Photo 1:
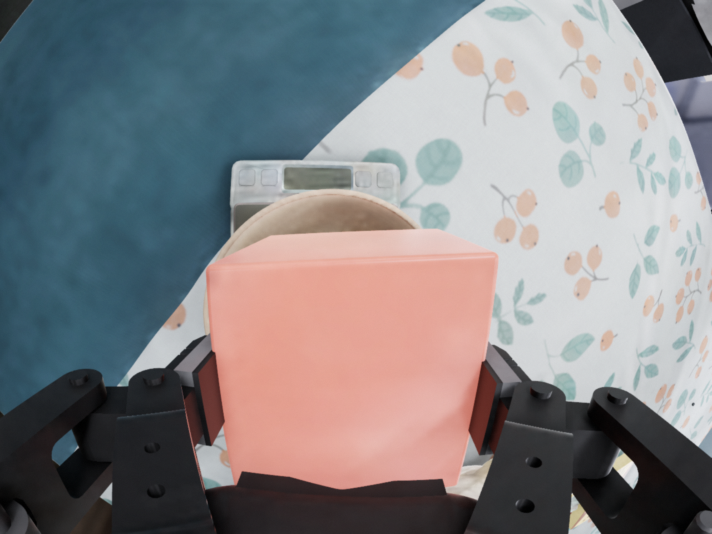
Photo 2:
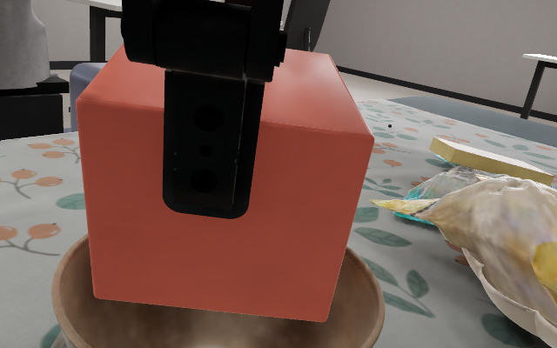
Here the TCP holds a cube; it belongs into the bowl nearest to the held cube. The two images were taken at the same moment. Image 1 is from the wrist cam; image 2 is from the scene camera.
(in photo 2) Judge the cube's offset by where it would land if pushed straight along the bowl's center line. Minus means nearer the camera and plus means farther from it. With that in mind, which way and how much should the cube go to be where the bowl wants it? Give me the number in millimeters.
-8.3 mm
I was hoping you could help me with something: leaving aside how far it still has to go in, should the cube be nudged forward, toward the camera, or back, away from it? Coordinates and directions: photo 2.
forward
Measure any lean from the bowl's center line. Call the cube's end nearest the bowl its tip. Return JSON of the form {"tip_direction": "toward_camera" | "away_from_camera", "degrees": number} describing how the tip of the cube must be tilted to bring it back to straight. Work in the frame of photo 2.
{"tip_direction": "toward_camera", "degrees": 10}
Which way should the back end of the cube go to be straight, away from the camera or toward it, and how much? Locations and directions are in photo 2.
Away from the camera, 10 degrees.
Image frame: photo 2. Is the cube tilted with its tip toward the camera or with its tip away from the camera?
It's tilted 10° with its tip away from the camera.
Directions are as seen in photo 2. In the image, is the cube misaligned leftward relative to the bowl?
Yes
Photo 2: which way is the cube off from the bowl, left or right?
left
